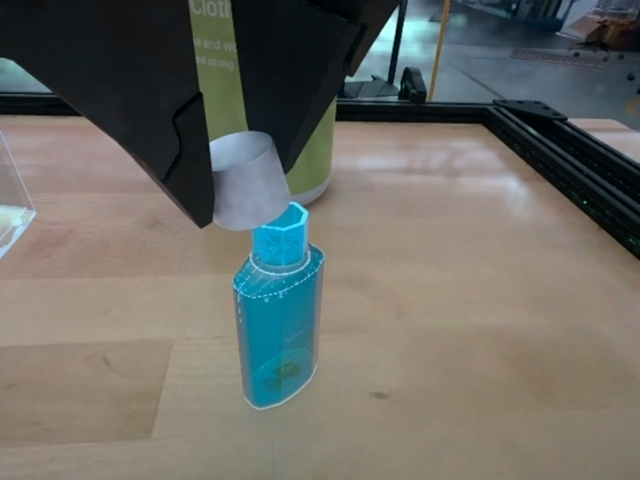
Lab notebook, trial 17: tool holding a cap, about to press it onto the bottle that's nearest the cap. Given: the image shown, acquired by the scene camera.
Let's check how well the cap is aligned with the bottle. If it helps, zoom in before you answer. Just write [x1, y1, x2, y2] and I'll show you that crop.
[150, 80, 360, 290]
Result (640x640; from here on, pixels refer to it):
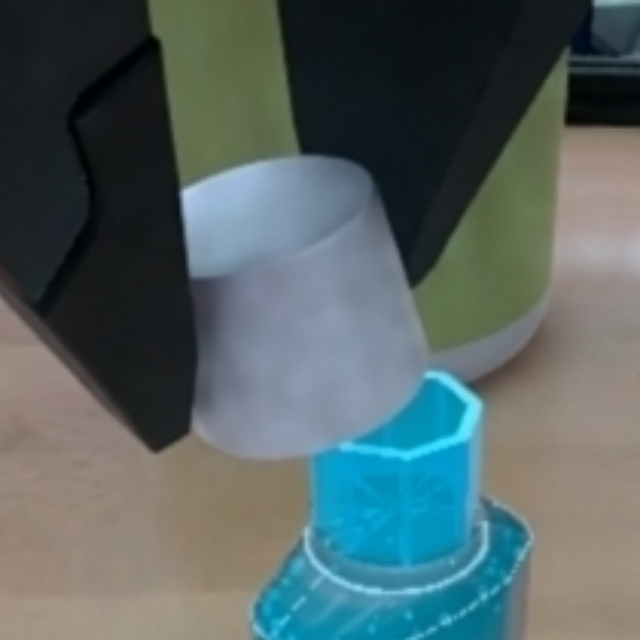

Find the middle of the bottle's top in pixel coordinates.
[396, 409]

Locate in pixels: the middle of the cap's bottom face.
[311, 384]

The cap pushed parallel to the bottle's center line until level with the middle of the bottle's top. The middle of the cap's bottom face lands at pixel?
[315, 448]

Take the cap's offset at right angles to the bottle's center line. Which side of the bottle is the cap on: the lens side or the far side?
the lens side

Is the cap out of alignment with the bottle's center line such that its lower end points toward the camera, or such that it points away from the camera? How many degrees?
away, 1°

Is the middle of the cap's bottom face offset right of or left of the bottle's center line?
left

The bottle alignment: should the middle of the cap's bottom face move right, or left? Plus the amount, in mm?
right, 8.2 mm

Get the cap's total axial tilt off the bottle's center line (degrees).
14°
